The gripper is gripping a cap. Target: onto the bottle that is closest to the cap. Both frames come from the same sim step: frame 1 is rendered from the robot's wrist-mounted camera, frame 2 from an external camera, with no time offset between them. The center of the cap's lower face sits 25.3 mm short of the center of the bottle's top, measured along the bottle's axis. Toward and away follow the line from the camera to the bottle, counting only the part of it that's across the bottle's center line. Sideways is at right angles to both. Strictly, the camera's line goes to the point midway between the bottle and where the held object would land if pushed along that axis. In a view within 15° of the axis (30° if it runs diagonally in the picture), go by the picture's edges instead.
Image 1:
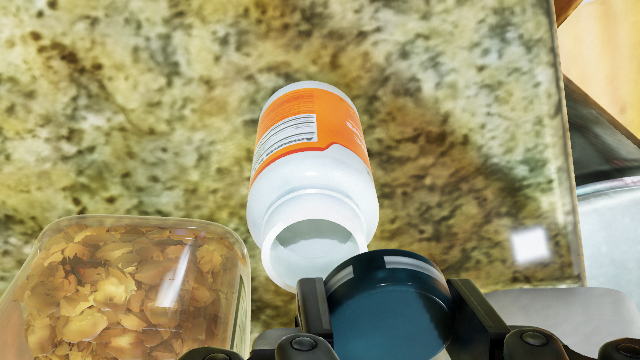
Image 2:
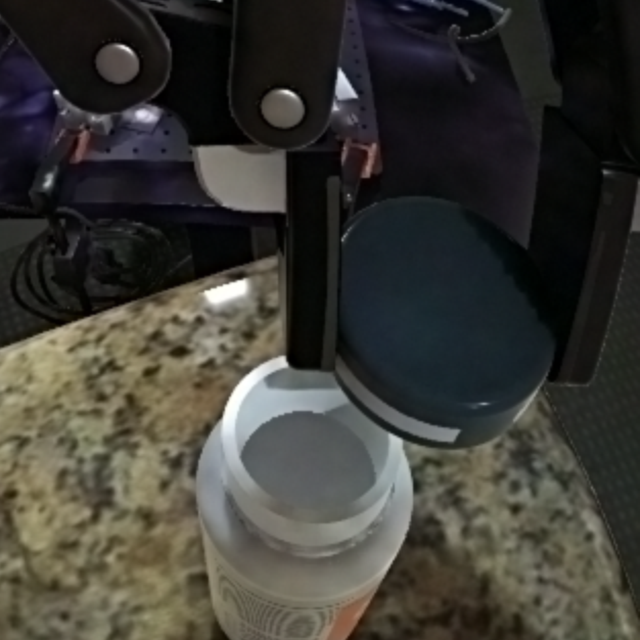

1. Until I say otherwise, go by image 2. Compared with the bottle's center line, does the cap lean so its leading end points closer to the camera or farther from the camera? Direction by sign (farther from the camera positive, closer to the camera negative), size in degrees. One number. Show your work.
If it were straight, the cap would be seen about 37° from end-on
It's seen about 34° from end-on
Its tail end leans 37 - 34 = 3° closer to the camera, so its leading end points farther from the camera
Final answer: 3
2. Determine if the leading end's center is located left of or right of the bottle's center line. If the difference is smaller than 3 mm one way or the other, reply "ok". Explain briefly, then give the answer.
Leading end at (429, 339), bottle at (312, 433)
Gap along the axis ≈ 25.3 mm
Pushed straight on, it lands at (406, 415)
Its miss has a component of 88.4 px right
Scale that way ≈ 5.04 px/mm
Offset = 88.4 / 5.04 = 17.5 mm
Final answer: right
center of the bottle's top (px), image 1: (314, 256)
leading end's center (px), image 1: (382, 296)
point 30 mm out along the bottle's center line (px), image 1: (317, 319)
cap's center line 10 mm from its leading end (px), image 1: (387, 322)
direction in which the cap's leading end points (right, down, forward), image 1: [-0.06, -0.56, 0.83]
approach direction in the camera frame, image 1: [-0.03, -0.51, 0.86]
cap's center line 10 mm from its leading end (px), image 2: (440, 305)
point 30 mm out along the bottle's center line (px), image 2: (321, 342)
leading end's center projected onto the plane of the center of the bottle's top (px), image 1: (372, 245)
